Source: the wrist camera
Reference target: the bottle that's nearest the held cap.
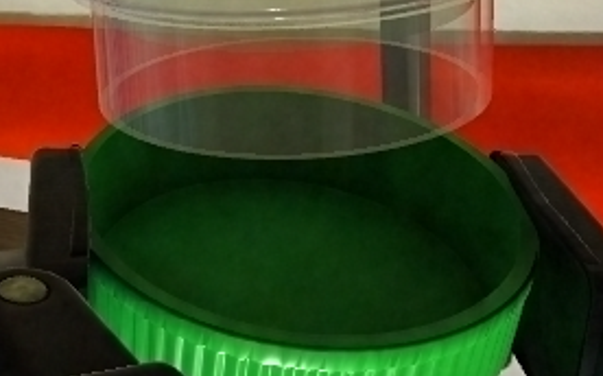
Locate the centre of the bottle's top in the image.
(289, 90)
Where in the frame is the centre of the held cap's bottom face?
(296, 194)
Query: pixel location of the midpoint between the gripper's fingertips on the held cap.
(271, 195)
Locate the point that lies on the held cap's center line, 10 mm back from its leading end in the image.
(288, 256)
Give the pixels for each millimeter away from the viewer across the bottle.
2.5
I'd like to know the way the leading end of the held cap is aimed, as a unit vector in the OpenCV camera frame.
[0.01, -0.88, -0.48]
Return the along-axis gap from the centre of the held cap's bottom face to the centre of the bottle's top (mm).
11.9 mm
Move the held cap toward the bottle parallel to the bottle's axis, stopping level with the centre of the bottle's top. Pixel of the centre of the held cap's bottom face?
(293, 107)
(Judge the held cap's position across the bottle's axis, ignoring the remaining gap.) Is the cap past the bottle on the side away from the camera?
No
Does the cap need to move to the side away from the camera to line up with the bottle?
Yes
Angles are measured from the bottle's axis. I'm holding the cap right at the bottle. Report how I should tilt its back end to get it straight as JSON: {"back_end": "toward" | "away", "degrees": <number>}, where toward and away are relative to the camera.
{"back_end": "toward", "degrees": 10}
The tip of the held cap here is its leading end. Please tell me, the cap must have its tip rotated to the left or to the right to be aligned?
To the left.
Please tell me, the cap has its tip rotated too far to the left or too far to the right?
Too far to the right.
